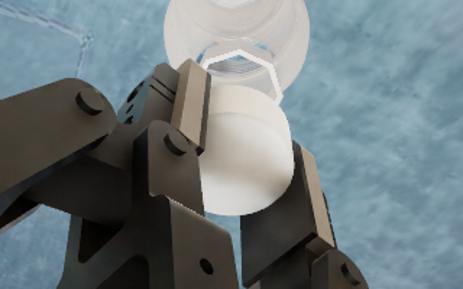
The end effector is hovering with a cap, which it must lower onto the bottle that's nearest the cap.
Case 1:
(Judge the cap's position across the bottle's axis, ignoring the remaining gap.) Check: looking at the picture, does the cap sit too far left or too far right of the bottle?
Too far left
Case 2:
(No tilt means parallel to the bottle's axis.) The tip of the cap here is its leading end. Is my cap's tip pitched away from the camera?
No.
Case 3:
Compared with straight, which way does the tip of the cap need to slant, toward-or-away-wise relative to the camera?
Away from the camera
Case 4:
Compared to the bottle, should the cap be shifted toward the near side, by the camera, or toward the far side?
Toward the near side, 8 mm.
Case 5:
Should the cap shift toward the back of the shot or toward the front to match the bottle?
Toward the front
